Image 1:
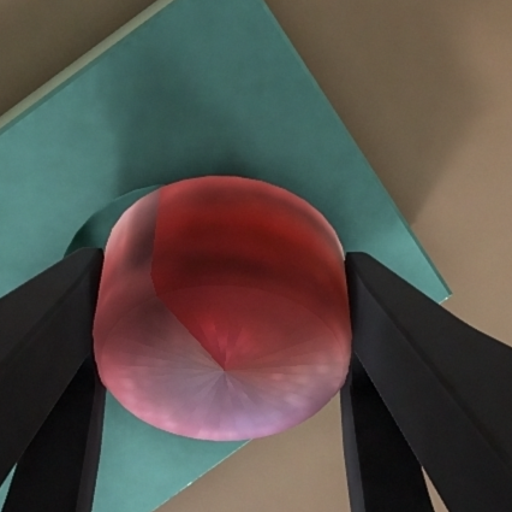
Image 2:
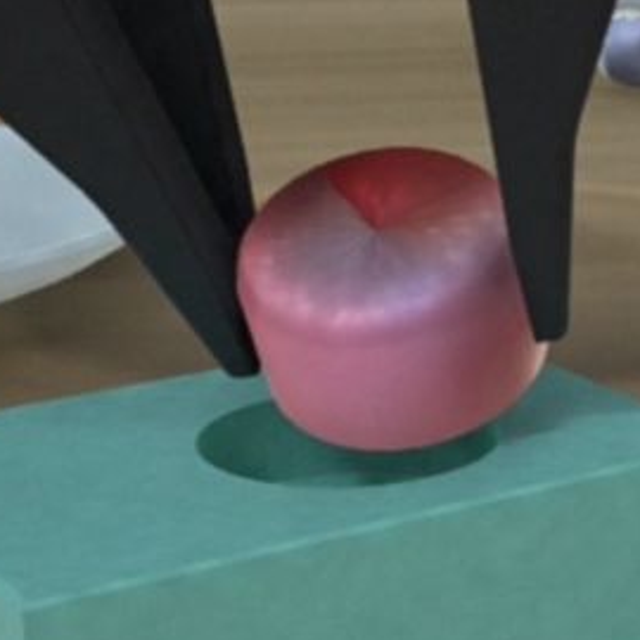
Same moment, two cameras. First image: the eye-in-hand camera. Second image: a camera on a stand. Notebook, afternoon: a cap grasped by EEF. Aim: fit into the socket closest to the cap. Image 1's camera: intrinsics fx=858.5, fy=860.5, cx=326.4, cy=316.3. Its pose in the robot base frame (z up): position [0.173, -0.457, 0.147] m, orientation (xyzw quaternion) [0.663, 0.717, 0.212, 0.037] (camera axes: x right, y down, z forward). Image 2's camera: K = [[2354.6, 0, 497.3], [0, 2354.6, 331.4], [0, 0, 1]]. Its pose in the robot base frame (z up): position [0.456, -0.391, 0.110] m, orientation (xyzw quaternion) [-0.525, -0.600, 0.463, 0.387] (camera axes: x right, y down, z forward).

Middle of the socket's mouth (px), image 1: (178, 300)
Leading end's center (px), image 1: (227, 272)
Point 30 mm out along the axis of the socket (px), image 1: (197, 389)
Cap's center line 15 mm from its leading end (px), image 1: (226, 357)
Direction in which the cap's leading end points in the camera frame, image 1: [-0.07, -0.73, 0.68]
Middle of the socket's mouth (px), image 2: (348, 435)
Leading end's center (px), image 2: (407, 347)
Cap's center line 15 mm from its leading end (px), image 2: (380, 245)
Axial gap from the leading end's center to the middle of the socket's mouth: 8.2 mm
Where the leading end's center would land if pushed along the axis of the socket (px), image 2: (409, 417)
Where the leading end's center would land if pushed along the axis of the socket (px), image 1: (220, 254)
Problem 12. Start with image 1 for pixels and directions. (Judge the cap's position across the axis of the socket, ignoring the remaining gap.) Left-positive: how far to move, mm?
7.5 mm
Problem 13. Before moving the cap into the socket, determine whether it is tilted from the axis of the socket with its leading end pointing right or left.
Right
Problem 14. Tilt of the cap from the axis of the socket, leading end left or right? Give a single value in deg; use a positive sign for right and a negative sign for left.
13
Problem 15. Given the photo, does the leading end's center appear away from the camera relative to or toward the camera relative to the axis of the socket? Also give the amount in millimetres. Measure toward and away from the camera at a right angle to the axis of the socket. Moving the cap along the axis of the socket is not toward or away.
Toward, 4.9 mm
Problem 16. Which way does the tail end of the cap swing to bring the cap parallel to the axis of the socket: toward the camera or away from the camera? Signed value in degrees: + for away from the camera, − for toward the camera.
-24
